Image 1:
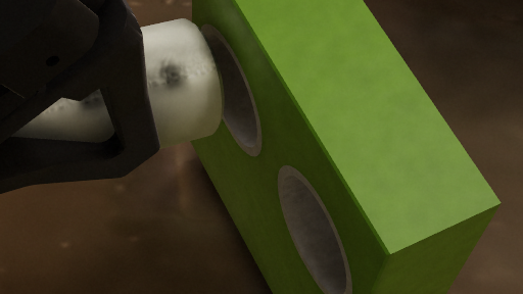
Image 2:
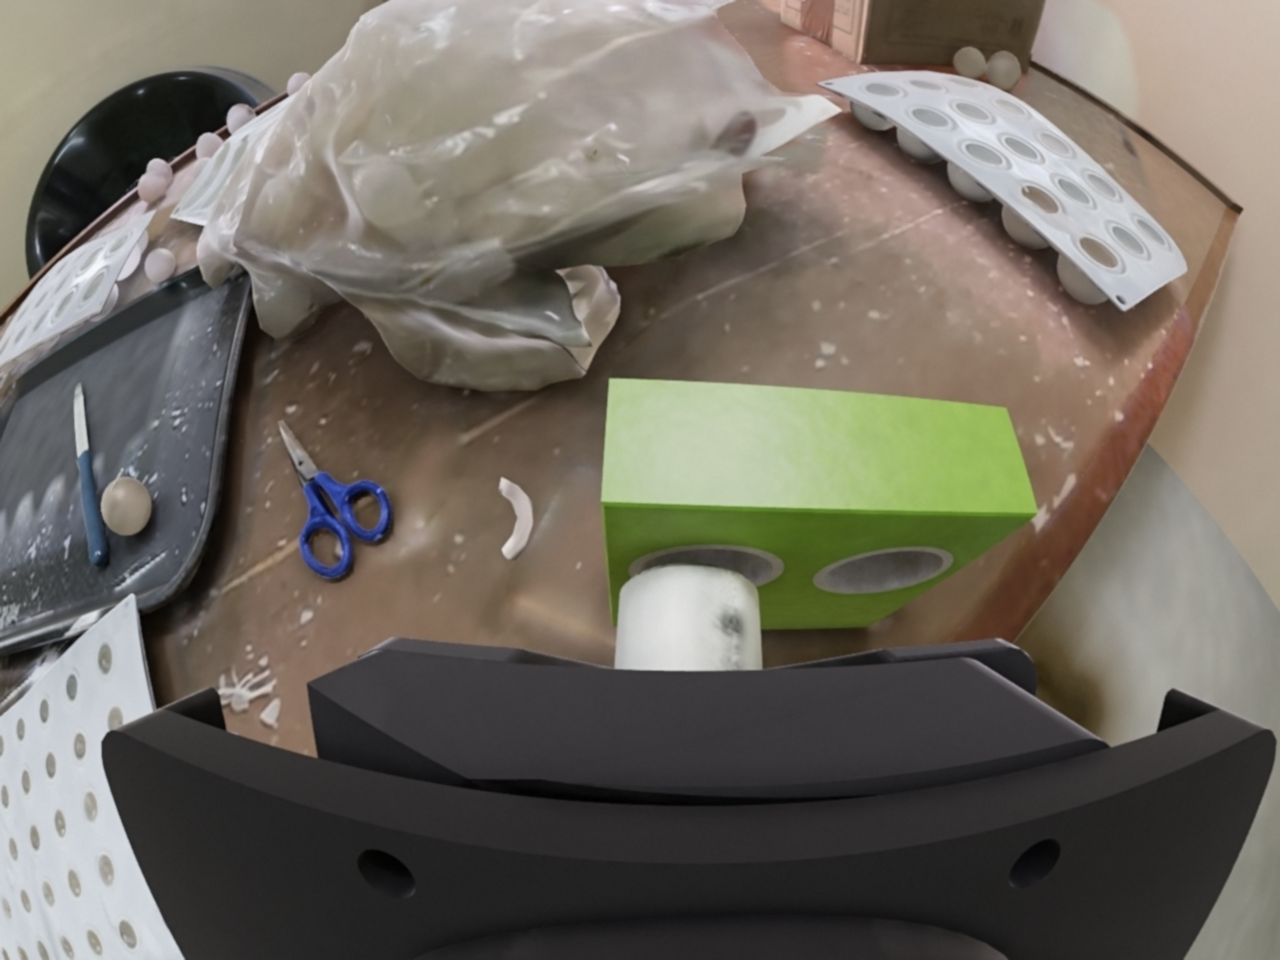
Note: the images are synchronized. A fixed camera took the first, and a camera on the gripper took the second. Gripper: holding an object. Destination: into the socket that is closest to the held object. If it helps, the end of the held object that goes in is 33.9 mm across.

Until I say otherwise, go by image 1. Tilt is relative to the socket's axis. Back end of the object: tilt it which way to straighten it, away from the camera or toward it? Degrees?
Away from the camera, 8°
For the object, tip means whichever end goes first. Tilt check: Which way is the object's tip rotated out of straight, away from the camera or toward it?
The tip is rotated 8° away from the camera.
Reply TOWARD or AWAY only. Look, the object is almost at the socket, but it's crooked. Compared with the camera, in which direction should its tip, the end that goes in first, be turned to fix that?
TOWARD
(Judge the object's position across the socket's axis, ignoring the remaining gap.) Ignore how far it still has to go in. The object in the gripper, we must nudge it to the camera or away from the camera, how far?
Away from the camera, 1.8 mm.
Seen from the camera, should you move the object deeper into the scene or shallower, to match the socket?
Deeper
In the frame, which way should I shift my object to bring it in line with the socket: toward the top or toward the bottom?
bottom
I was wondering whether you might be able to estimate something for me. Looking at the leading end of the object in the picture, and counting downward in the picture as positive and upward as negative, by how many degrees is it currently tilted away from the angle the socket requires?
+6°
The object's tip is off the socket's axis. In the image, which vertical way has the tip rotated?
Down
